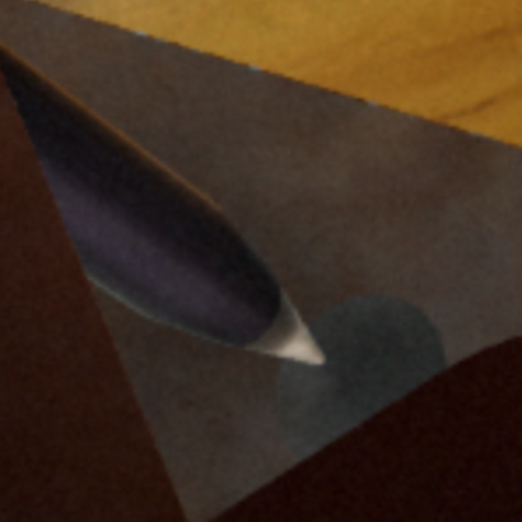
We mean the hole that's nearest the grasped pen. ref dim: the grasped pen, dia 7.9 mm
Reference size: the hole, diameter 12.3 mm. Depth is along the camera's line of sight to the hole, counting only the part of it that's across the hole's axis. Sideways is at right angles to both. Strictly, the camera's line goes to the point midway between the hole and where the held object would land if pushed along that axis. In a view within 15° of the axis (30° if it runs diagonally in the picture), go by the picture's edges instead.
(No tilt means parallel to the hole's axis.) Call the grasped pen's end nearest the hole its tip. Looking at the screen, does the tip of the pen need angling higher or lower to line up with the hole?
Lower

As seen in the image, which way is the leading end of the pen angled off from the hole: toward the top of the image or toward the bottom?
top

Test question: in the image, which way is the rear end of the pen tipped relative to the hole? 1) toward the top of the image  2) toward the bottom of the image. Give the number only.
2

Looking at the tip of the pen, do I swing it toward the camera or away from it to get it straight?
Toward

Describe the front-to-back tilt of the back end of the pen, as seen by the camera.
Leaning toward the camera

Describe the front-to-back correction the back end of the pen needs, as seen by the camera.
Leaning away from the camera

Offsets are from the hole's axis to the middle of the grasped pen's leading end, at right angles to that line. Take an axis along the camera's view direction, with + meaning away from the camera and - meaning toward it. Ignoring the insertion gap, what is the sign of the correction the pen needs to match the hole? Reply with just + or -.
-

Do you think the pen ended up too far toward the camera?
No
